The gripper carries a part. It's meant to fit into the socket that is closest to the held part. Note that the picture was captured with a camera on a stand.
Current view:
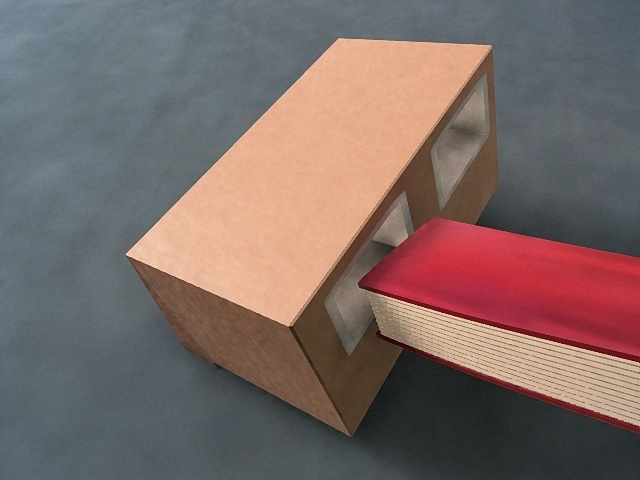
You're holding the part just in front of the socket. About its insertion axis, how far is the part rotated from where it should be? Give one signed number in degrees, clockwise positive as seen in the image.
+11°

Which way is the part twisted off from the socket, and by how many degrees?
Clockwise, 11°

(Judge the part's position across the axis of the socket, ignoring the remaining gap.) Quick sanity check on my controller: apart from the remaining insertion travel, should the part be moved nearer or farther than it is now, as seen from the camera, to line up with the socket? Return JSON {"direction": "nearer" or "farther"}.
{"direction": "nearer"}

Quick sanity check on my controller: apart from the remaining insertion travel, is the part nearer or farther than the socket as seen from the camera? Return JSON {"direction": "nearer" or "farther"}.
{"direction": "farther"}

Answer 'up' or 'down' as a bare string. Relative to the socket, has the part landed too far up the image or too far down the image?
up

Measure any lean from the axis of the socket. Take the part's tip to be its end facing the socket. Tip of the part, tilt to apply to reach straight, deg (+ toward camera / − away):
15°

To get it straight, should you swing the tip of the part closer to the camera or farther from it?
closer

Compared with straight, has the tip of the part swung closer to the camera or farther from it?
farther

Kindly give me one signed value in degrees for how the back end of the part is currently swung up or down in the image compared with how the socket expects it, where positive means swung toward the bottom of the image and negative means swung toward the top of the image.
-2°

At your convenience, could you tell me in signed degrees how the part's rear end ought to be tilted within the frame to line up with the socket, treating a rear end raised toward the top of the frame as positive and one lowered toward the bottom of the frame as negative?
-2°
